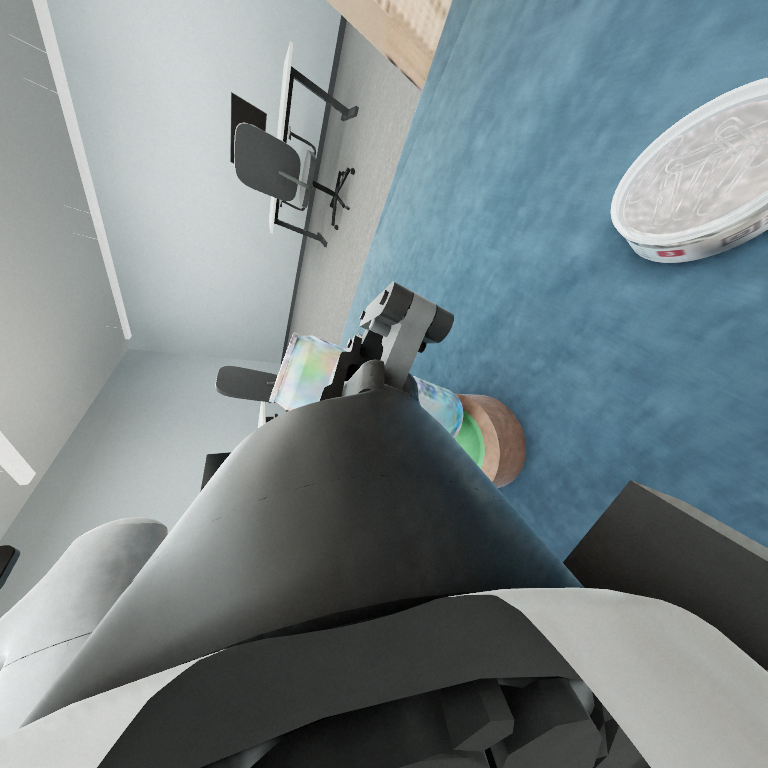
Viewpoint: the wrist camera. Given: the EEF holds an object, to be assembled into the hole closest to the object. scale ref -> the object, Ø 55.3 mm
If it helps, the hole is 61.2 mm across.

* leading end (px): (443, 418)
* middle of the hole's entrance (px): (451, 442)
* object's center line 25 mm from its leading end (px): (422, 412)
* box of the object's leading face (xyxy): [425, 393, 463, 446]
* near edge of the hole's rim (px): (479, 442)
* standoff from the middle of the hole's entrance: 0.0083 m
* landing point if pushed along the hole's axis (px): (449, 418)
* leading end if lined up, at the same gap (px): (445, 443)
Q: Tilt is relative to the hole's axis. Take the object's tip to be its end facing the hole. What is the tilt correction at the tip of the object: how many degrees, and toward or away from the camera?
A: 3.1° away from the camera
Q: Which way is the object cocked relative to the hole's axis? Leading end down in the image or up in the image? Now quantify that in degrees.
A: 16.0° down
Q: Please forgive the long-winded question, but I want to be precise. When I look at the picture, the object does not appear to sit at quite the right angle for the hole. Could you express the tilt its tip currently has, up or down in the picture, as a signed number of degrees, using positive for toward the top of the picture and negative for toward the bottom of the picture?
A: -16.0°
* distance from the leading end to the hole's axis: 0.0229 m
